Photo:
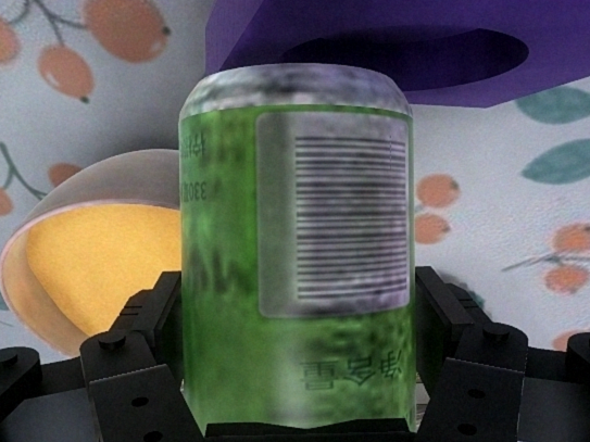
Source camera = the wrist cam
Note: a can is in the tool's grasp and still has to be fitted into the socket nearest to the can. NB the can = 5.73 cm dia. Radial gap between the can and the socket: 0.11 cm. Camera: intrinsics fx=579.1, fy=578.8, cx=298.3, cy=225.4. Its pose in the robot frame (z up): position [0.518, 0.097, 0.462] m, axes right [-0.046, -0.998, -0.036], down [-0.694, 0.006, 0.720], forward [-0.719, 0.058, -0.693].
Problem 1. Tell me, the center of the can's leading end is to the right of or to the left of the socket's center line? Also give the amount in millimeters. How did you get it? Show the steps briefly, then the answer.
Leading end at (295, 87), socket at (397, 65)
Gap along the axis ≈ 4.6 mm
Pushed straight in, it lands at (295, 69)
Its miss has a component of 102.4 px to the left
Scale that way ≈ 4.08 px/mm
Offset = 102.4 / 4.08 = 25.1 mm
=> Left, 25.1 mm
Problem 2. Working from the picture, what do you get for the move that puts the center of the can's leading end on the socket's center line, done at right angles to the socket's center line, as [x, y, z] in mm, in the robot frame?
[0.9, -25.1, 0.9]
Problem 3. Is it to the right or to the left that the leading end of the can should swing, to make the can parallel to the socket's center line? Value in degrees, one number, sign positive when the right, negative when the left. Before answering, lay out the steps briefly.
Leading end at (295, 87)
50 mm back along its center line: (298, 288)
If it were straight, that would be at (296, 288)
The difference has a component of 1.4 px to the right
At about 3.99 px/mm, that's 1.4 / 3.99 = 0.4 mm
Its rear end leans asin(0.4 / 50) = 0° that way
=> 0
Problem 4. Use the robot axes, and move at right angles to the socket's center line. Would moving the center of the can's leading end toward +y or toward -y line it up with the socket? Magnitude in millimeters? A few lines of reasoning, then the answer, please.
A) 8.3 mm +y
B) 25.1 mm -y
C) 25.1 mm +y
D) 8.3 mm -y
Move to the right ≈ 25.1 mm, along [0.02, -1.00, 0.02]
Move further from the camera ≈ -0.7 mm, along [-0.71, -0.02, -0.70]
y: 25.1 × -1.0 + -0.7 × -0.02 = -25.1 mm
=> B
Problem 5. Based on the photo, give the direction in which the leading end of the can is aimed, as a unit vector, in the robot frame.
[0.71, 0.01, -0.70]
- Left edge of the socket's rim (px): (276, 68)
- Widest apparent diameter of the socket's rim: 253 px
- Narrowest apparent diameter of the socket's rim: 66 px
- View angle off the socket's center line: 75 deg
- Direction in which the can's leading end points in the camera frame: [-0.01, -1.00, -0.02]
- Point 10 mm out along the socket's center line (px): (398, 106)
